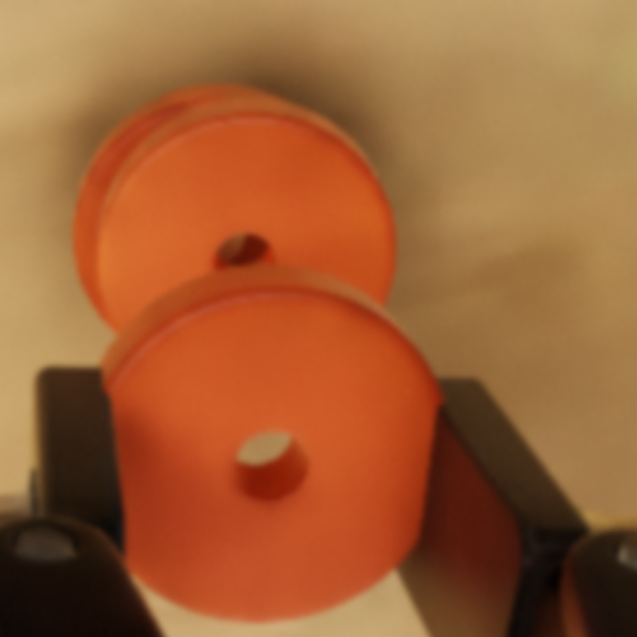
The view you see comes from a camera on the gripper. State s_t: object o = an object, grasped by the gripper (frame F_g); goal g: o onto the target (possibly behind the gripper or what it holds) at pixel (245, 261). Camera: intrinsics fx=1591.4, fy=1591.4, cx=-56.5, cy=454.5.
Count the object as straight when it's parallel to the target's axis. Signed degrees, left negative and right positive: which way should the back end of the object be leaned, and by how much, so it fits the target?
-6°
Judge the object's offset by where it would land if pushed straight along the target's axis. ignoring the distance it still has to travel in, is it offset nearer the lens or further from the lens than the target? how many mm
further from the lens, 7.3 mm
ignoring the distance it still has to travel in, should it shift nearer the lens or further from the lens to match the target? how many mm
nearer the lens, 7.3 mm
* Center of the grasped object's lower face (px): (253, 428)
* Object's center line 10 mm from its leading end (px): (267, 463)
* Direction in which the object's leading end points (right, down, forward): [0.03, -0.37, 0.93]
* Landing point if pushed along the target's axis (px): (237, 318)
